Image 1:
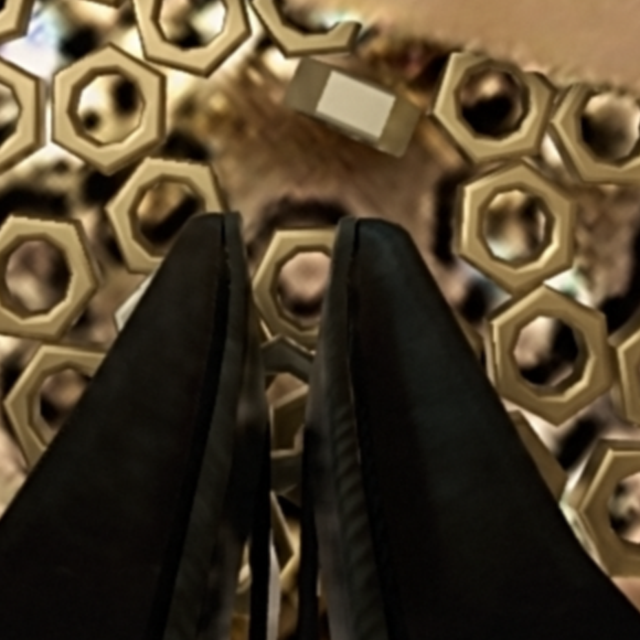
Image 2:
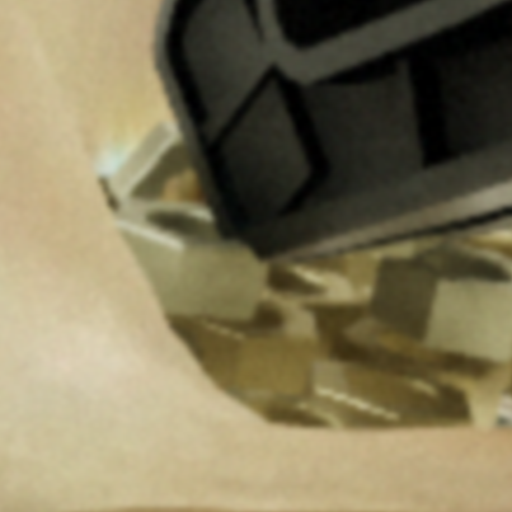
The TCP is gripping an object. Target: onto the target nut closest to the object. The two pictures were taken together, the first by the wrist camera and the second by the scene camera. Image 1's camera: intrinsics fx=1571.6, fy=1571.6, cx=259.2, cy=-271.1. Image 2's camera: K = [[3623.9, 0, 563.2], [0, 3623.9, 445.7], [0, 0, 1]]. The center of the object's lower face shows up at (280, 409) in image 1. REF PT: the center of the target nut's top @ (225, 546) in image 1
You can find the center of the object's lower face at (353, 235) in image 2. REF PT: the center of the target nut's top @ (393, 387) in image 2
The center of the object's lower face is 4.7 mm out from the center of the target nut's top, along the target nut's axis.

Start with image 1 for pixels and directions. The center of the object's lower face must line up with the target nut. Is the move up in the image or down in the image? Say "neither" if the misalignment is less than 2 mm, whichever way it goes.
Down

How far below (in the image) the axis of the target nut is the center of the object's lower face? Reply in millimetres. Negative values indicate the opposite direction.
-9

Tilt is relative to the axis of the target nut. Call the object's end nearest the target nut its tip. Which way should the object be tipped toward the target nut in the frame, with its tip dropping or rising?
rising

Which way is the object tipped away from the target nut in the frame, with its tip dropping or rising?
dropping

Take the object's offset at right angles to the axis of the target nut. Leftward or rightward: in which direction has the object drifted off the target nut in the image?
Rightward

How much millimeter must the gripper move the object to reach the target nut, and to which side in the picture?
4 mm to the left

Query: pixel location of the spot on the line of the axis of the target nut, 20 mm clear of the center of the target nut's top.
(218, 637)

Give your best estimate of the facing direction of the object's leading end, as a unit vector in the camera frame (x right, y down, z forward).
[0.02, 0.32, 0.95]

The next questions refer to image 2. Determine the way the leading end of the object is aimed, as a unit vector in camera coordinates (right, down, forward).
[-0.18, 0.95, 0.26]

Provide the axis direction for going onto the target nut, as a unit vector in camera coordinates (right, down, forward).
[-0.24, 0.93, 0.28]

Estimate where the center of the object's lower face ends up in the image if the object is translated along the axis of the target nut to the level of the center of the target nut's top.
(333, 323)

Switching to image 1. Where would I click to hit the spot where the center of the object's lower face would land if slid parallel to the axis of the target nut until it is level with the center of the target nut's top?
(279, 398)

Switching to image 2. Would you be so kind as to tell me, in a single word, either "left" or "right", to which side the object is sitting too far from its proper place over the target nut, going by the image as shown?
left

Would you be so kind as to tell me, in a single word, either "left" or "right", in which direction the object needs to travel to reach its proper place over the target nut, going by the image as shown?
right
